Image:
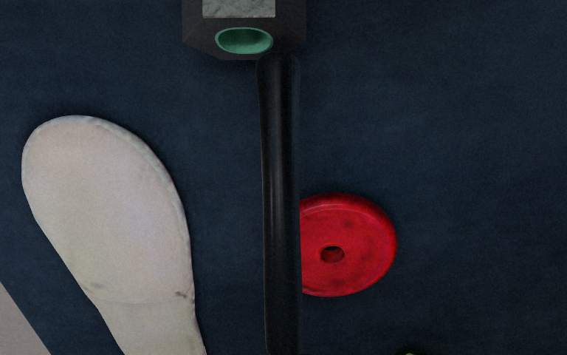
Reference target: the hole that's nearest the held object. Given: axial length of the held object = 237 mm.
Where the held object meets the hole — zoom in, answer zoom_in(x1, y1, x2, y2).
zoom_in(80, 0, 410, 330)
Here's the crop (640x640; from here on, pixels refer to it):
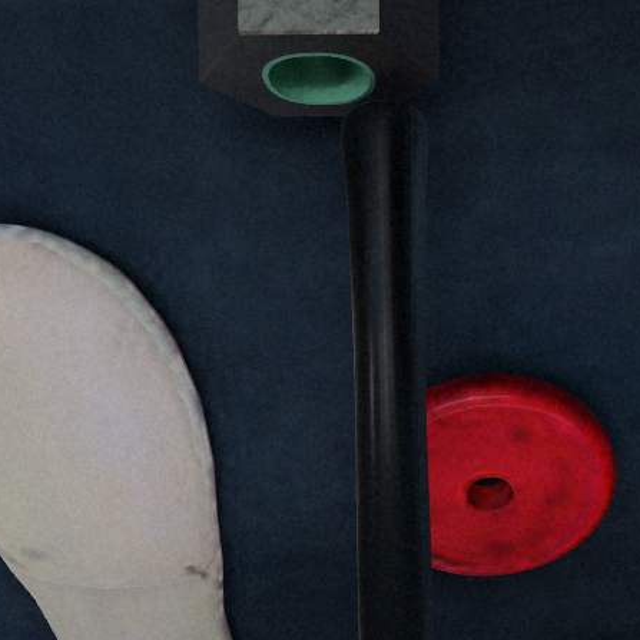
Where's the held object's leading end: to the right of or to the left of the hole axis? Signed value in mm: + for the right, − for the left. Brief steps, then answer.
Leading end at [384, 113], hole at [319, 81]
Gap along the axis ≈ 4.3 mm
Pushed straight in, it lands at [383, 95]
Its miss has a component of 63.7 px to the right
Scale that way ≈ 4.42 px/mm
Offset = 63.7 / 4.42 = 14.4 mm
Answer: 14.4
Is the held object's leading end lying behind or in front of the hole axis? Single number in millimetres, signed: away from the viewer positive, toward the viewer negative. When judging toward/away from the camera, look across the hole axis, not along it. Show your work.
Leading end at [384, 113], hole at [319, 81]
Gap along the axis ≈ 4.3 mm
Pushed straight in, it lands at [383, 95]
Its miss has a component of 13.9 px away from the viewer
Scale that way ≈ 1.69 px/mm
Offset = 13.9 / 1.69 = 8.2 mm
Answer: 8.2
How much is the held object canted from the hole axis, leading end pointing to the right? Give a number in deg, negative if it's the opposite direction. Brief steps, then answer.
Leading end at [384, 113]
50 mm back along its center line: [389, 328]
If it were straight, that would be at [387, 328]
The difference has a component of 1.4 px to the right
At about 4.31 px/mm, that's 1.4 / 4.31 = 0.3 mm
Its tail end leans asin(0.3 / 50) = 0° that way
Answer: 0
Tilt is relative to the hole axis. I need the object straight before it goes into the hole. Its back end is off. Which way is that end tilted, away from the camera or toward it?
Away from the camera.
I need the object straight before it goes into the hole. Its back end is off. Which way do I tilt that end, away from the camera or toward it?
Toward the camera.
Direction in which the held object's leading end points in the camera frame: [-0.02, -1.00, 0.00]
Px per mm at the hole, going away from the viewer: 1.8
